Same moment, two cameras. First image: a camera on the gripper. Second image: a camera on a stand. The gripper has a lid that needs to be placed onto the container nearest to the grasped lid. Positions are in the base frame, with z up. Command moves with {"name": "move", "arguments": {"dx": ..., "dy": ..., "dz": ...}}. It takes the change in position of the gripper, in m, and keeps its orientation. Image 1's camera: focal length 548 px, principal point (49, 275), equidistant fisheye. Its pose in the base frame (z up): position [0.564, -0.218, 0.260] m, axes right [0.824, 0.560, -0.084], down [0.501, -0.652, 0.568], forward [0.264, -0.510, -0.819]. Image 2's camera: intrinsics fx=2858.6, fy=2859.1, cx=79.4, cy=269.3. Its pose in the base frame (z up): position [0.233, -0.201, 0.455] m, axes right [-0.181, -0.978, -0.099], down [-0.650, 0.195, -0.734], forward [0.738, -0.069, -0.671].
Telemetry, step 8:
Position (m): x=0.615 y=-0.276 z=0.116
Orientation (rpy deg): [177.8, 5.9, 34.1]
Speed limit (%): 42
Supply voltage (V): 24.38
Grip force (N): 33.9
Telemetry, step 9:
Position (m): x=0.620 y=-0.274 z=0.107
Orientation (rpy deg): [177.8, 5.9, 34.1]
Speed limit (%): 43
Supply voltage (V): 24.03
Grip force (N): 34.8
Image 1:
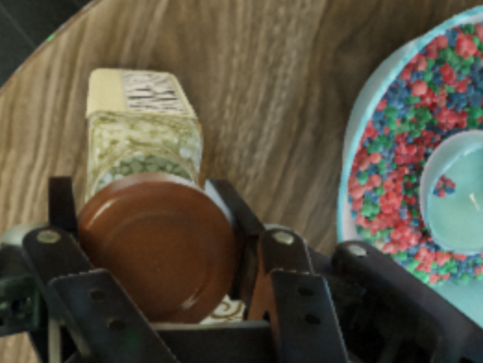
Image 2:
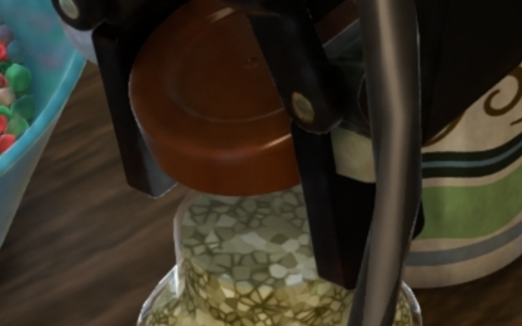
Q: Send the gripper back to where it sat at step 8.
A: {"name": "move", "arguments": {"dx": -0.005, "dy": -0.002, "dz": 0.009}}

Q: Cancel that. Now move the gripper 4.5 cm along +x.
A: {"name": "move", "arguments": {"dx": 0.045, "dy": 0.000, "dz": 0.000}}
